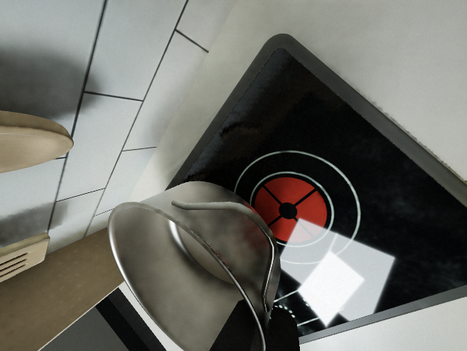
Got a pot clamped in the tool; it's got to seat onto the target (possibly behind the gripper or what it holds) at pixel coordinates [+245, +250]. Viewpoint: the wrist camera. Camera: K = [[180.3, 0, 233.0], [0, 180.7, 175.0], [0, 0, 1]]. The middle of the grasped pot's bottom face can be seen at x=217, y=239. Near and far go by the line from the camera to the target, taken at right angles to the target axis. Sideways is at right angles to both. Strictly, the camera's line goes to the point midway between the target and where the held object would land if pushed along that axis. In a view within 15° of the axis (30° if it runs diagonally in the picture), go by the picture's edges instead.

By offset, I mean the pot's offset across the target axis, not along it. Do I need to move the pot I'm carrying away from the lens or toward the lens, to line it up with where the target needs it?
I need to move it away from the lens.
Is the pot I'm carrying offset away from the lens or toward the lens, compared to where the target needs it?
It's offset toward the lens.
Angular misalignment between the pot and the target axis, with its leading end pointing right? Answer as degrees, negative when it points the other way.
1
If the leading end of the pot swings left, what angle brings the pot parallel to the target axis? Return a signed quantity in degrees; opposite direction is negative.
1
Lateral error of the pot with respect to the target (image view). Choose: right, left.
Left
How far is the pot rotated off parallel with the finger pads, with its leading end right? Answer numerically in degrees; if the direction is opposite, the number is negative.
8
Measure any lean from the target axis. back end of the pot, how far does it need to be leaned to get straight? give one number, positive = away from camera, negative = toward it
-8°
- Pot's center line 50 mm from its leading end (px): x=172, y=290
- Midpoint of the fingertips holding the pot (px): x=268, y=311
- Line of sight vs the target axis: 42°
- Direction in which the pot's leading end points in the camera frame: [0.49, -0.34, 0.80]
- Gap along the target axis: 18 mm
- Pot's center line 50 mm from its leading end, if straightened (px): x=176, y=286
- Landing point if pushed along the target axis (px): x=227, y=228
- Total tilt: 8°
